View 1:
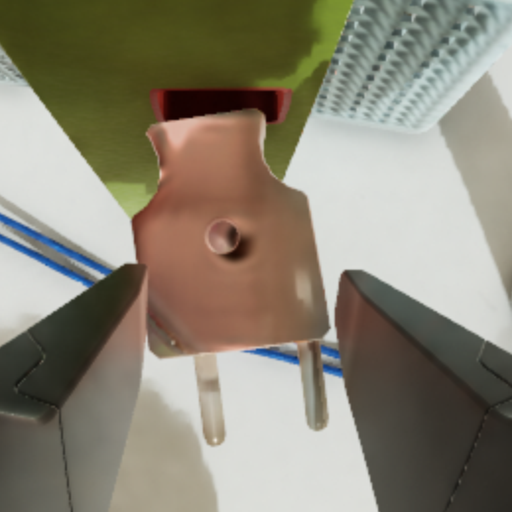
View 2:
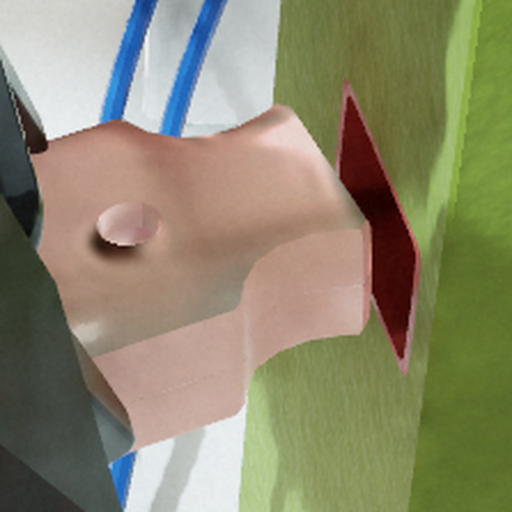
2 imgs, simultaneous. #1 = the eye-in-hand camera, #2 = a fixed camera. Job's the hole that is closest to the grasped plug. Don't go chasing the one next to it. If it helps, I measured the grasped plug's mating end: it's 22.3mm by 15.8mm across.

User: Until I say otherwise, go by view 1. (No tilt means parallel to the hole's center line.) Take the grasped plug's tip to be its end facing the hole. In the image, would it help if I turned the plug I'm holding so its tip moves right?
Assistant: Yes

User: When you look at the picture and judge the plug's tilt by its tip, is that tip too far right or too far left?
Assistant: The tip is too far left.

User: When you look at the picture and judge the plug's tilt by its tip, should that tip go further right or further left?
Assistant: The tip should go further right.

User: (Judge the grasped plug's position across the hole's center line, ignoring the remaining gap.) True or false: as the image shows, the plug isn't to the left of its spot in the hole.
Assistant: False

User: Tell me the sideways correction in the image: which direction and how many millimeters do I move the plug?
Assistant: Right, 2.6 mm

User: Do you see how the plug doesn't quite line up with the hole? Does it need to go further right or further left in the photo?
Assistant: It needs to go further right.

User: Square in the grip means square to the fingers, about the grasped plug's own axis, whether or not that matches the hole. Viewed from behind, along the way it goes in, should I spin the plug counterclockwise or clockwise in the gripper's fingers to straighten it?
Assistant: clockwise

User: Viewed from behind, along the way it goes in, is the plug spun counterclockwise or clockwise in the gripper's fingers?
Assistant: counterclockwise

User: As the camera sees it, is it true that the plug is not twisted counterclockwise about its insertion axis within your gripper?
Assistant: No

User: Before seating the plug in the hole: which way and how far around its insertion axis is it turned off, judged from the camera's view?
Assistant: counterclockwise 6°
